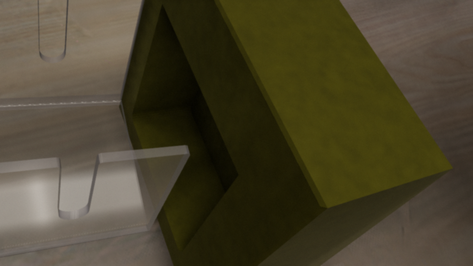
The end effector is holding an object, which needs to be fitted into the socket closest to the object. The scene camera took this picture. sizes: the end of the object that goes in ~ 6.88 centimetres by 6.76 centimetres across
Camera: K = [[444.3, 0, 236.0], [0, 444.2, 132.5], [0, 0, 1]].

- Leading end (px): [146, 118]
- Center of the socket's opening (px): [171, 138]
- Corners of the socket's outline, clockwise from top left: [162, 3], [238, 174], [180, 254], [131, 117]
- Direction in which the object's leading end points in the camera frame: [0.90, -0.08, 0.43]
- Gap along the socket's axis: 7 mm
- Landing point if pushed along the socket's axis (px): [163, 116]
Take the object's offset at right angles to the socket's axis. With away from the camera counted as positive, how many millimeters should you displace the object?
-4 mm
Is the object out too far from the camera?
Yes
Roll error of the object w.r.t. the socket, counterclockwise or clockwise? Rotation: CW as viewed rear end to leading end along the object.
Clockwise
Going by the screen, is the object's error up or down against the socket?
The error is up on the screen.
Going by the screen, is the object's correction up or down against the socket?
The correction is down on the screen.
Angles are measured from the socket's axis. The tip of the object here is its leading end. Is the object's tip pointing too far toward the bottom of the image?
Yes
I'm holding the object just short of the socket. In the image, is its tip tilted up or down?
Down
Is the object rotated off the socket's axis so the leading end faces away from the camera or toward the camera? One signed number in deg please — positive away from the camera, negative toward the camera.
-3
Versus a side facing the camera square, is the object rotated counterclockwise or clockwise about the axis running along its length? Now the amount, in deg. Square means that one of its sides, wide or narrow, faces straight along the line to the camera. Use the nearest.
32° counterclockwise
